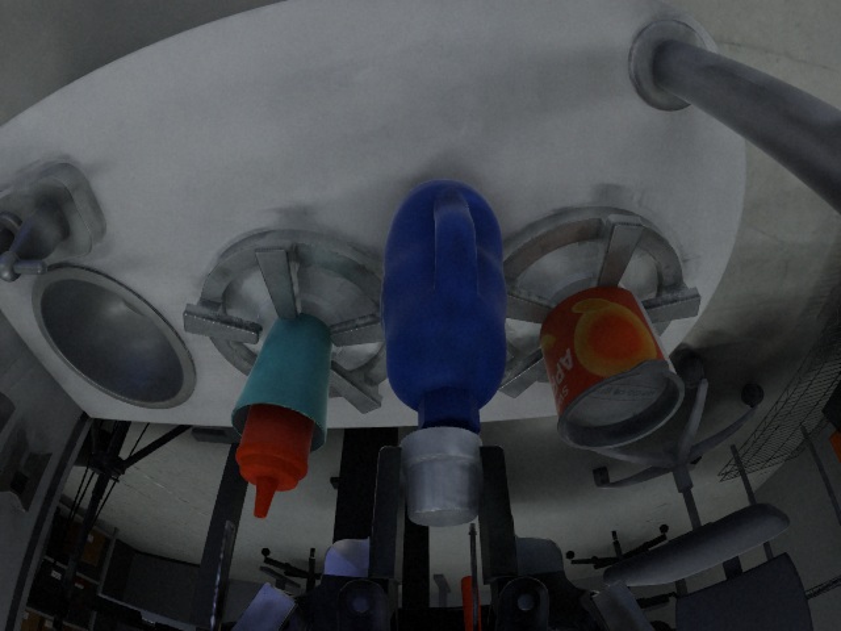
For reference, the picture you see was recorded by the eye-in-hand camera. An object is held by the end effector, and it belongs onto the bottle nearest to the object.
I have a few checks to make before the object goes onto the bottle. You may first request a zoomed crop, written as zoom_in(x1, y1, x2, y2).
zoom_in(350, 340, 540, 530)
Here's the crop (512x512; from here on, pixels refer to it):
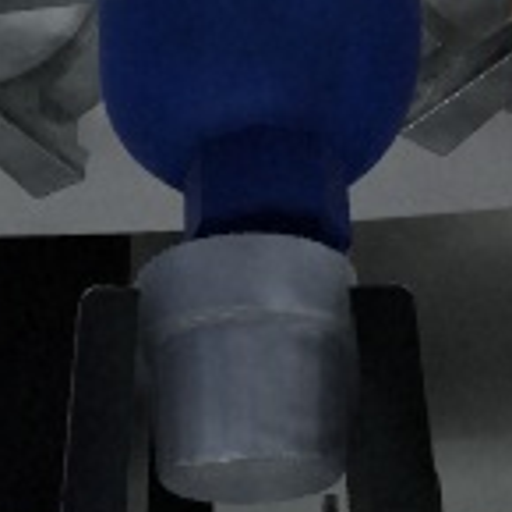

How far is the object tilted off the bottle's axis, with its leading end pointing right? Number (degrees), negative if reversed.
0

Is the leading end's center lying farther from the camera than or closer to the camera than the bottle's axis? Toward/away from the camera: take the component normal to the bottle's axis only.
closer

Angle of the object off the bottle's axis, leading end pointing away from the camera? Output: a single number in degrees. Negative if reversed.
-4

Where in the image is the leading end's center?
(245, 281)

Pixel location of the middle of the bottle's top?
(268, 250)

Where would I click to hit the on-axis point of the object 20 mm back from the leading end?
(250, 451)

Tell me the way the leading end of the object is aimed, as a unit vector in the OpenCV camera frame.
[0.00, -0.73, 0.69]

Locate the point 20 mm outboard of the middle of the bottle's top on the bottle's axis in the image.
(274, 407)

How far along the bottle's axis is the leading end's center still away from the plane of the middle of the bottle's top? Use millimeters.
5.6 mm

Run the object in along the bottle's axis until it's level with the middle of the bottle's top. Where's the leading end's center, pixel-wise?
(244, 239)
